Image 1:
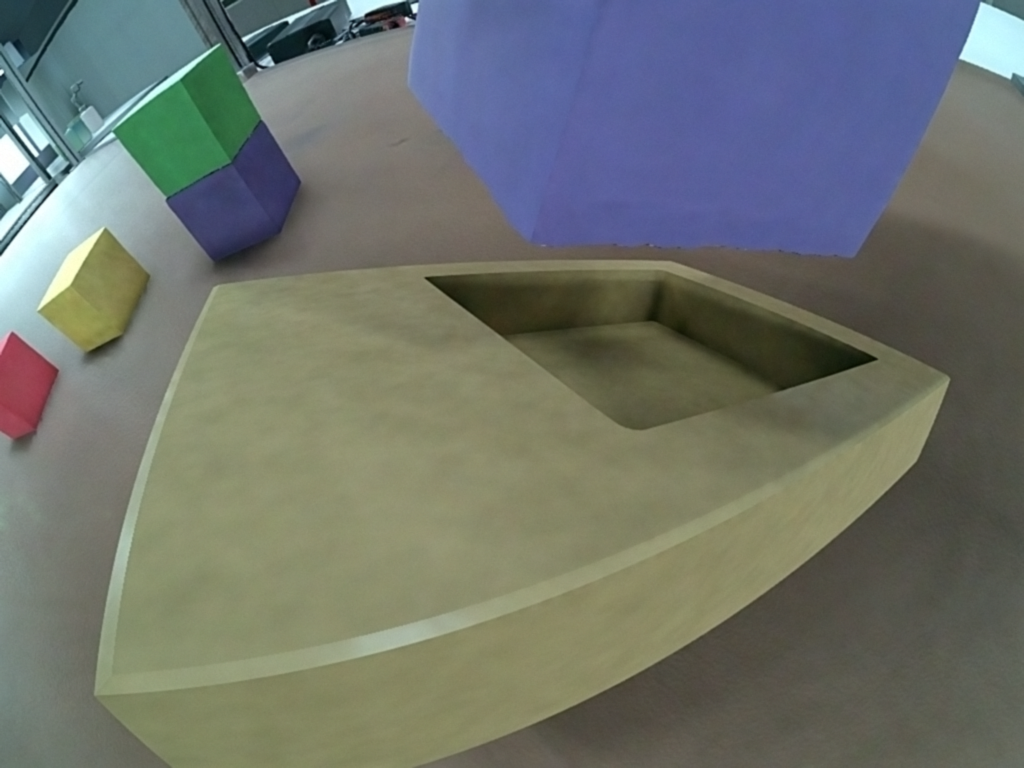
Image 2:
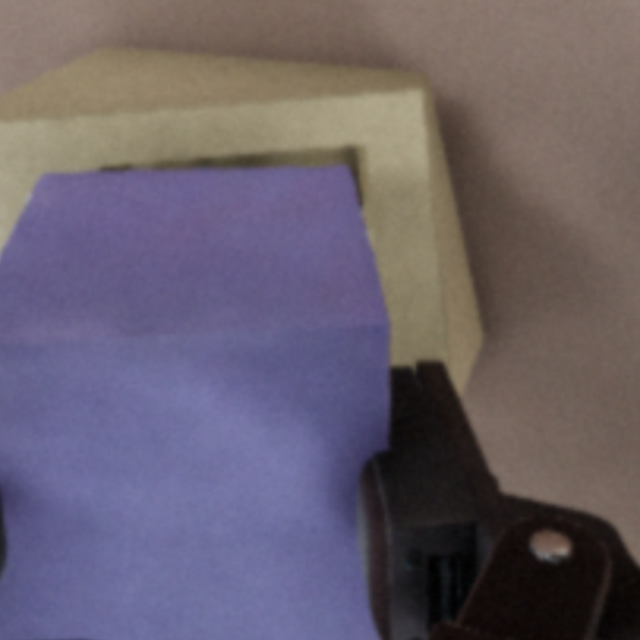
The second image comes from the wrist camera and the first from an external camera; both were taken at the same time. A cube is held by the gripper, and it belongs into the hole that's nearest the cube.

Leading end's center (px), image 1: (627, 152)
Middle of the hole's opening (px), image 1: (654, 310)
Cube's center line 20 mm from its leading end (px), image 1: (666, 35)
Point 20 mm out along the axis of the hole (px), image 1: (671, 197)
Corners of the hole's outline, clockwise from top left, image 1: (421, 276), (662, 269), (880, 359), (627, 434)
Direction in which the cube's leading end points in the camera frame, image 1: [-0.19, 0.67, 0.72]
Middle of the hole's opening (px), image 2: (239, 292)
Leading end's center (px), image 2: (201, 299)
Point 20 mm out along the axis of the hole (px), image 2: (241, 304)
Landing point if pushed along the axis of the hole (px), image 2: (203, 283)
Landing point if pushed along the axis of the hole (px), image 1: (609, 308)
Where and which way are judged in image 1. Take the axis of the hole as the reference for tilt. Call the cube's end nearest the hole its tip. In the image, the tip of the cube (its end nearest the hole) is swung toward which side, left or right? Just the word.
left
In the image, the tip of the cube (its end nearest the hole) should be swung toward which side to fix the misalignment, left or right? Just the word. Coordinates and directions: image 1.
right
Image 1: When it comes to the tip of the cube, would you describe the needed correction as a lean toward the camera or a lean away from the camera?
Toward
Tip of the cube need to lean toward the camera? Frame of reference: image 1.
Yes
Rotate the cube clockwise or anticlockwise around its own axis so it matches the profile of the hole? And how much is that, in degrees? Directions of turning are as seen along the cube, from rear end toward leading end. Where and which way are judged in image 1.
Anticlockwise, 3°
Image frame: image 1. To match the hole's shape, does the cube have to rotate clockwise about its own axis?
No
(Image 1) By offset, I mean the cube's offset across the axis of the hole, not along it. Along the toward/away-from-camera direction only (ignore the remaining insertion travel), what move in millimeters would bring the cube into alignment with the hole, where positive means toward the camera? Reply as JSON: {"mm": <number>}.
{"mm": -3.5}
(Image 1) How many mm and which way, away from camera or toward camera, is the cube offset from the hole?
3.5 mm toward the camera.
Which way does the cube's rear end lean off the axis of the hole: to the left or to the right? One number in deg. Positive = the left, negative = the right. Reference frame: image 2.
+1
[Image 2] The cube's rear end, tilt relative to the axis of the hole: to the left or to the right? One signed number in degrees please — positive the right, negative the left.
-1
